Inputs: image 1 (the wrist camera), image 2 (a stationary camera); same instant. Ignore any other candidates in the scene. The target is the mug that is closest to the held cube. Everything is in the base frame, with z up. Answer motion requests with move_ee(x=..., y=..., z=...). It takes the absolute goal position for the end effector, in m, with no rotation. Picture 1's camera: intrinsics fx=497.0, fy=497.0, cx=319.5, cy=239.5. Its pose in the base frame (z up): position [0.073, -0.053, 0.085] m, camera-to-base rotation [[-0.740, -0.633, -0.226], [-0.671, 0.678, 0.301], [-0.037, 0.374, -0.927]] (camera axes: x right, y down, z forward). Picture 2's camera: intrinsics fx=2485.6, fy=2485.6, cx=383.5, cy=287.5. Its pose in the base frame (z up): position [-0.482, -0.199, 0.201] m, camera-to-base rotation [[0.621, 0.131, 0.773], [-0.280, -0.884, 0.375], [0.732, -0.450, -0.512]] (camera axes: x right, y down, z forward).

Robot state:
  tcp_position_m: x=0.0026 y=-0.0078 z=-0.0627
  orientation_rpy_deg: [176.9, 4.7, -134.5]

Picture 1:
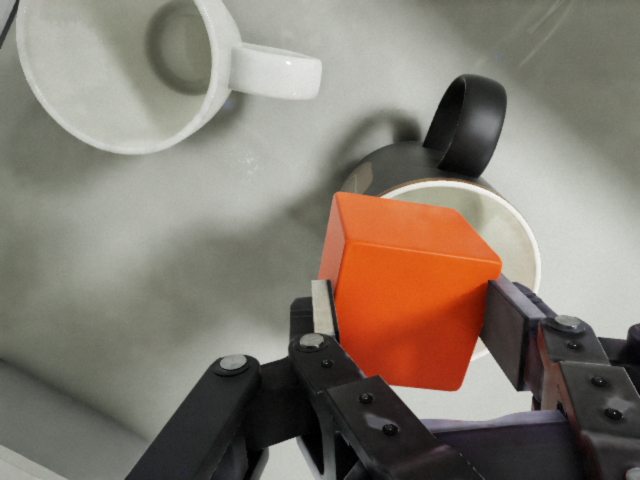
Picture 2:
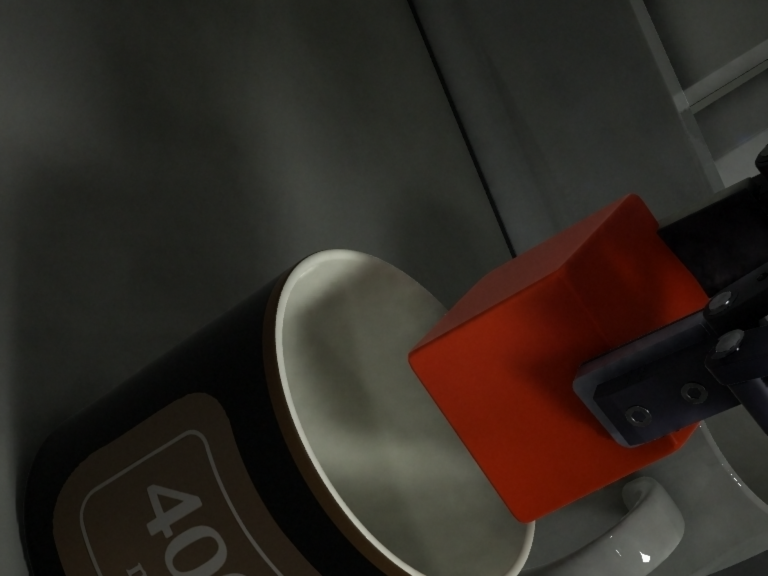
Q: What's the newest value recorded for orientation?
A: [176.9, 4.7, -134.5]
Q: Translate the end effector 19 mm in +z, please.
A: move_ee(x=0.0026, y=-0.0078, z=-0.0437)
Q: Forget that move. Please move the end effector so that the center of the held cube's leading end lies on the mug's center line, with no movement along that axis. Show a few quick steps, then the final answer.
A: Now at x=0.0026 y=-0.0078 z=-0.0627
Move by x=-0.0273 y=-0.0040 z=0.0000
x: 0.0026 - 0.0273 = -0.0247
y: -0.0078 - 0.0040 = -0.0118
z: -0.0627 + 0.0000 = -0.0627
Answer: move_ee(x=-0.0247, y=-0.0118, z=-0.0627)
